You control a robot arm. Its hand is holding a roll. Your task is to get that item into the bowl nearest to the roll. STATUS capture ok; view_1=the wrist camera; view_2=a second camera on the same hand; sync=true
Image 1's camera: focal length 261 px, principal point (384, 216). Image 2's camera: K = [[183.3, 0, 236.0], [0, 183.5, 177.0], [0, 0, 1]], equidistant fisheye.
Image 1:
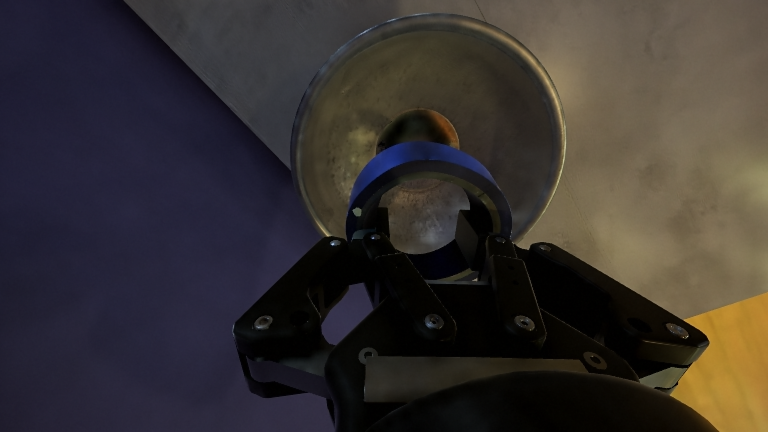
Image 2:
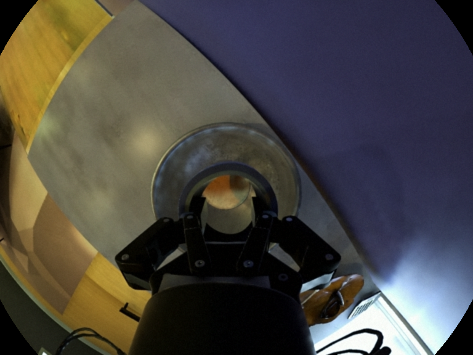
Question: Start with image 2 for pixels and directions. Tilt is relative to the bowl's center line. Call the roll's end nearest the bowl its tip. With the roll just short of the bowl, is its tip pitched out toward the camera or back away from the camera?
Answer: Back away from the camera

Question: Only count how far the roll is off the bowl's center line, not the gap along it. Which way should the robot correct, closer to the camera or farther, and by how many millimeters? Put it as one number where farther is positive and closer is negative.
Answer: +10 mm
